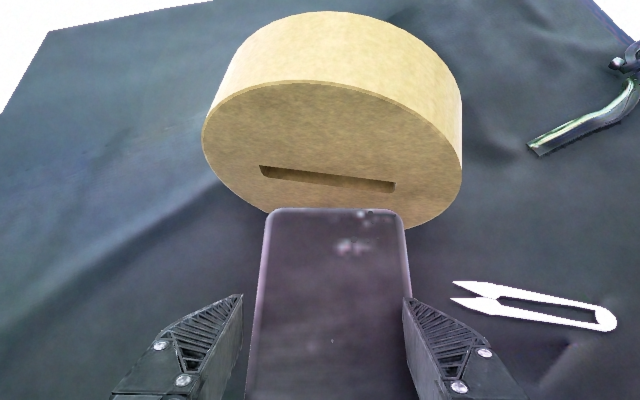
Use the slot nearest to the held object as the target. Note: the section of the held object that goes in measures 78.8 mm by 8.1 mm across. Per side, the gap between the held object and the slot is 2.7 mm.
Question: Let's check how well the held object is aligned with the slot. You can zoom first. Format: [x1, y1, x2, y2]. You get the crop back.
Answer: [190, 30, 560, 400]
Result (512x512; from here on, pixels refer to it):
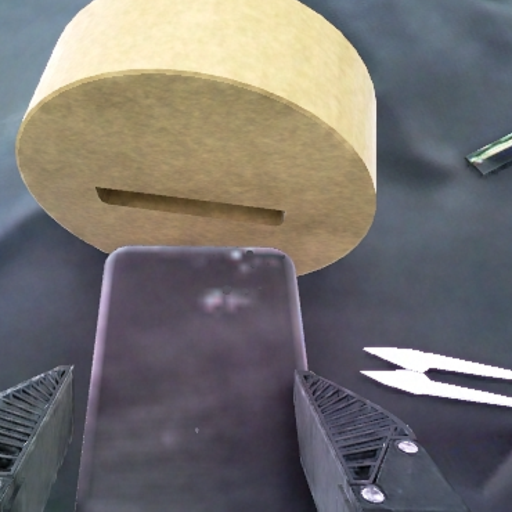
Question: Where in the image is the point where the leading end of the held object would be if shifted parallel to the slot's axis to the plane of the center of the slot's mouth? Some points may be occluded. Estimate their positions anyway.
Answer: x=206, y=213
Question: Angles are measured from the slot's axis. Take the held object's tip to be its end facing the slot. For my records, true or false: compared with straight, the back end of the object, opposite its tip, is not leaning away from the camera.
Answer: True
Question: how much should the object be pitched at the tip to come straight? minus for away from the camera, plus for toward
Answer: +6°
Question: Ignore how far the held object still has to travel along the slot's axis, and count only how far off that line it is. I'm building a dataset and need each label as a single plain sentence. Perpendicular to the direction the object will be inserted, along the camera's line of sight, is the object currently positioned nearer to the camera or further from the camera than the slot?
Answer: It is positioned further from the camera.
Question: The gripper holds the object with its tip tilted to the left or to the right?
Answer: The tip is tilted to the left.
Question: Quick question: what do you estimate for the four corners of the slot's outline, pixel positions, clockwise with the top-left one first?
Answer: x=94, y=186, x=286, y=211, x=282, y=227, x=100, y=203
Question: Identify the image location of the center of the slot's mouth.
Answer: x=188, y=206
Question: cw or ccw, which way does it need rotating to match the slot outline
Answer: ccw
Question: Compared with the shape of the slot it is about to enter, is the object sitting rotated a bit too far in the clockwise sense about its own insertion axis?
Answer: Yes
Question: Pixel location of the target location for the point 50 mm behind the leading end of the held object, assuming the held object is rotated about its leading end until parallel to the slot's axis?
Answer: x=177, y=364
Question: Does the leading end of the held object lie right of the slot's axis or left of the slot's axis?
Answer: Right
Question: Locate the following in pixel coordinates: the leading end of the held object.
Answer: x=199, y=250
